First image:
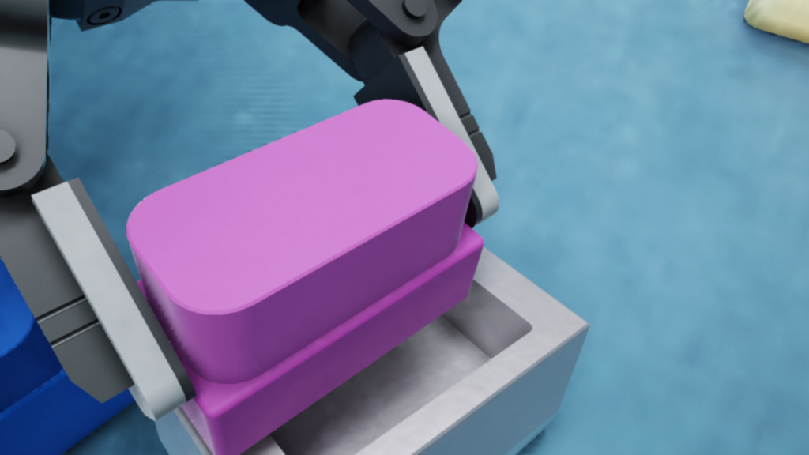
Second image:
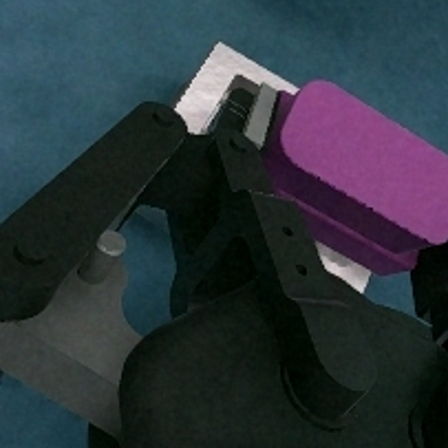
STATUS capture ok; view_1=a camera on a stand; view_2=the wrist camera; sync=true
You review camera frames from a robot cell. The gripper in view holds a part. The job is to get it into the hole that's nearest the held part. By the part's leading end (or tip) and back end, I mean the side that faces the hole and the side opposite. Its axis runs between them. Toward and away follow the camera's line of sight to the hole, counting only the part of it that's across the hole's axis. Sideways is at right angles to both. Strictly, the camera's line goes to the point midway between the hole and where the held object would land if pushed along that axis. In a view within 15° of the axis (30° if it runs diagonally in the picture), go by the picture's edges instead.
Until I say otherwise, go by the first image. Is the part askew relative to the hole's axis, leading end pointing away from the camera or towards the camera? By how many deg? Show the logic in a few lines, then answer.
If it were straight, the part would be seen about 43° from end-on
It's seen about 34° from end-on
Its back end leans 43 - 34 = 9° towards the camera, so its leading end points away from the camera
=> Away, 9 degrees
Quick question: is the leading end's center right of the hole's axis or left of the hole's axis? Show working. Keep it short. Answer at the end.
Leading end at (316, 318), hole at (388, 348)
Gap along the axis ≈ 10.1 mm
Pushed straight in, it lands at (317, 350)
Its miss has a component of 70.9 px left
Scale that way ≈ 4.5 px/mm
Offset = 70.9 / 4.5 = 15.8 mm
=> Left
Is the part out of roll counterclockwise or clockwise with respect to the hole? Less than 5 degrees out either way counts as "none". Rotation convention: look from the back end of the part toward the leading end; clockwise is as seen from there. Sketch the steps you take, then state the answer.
Across its leading end, its midline runs from (178, 402) to (425, 252)
Matched to the hole, that would run from (176, 400) to (426, 253)
So it's rolled about 1° counterclockwise
=> none
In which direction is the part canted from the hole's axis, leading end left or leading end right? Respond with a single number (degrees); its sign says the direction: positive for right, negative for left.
-2
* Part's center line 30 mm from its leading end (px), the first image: (317, 222)
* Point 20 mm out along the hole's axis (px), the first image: (393, 284)
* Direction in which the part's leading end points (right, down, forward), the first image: [-0.11, 0.67, 0.73]
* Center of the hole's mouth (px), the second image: (293, 155)
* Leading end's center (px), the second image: (321, 191)
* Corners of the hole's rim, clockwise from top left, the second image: (236, 72), (386, 159), (351, 240), (189, 149)
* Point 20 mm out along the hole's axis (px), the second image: (309, 143)
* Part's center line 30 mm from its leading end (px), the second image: (364, 168)
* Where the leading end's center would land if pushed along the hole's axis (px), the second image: (312, 195)
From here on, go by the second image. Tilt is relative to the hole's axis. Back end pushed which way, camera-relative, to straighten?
Toward the camera.
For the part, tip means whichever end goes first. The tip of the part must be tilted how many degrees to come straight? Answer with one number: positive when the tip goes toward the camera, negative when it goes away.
-9°
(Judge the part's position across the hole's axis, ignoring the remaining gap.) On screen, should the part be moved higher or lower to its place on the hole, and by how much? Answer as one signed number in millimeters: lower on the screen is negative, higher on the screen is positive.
+15.7 mm
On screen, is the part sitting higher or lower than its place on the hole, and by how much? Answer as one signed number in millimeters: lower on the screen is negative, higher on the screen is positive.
-15.7 mm
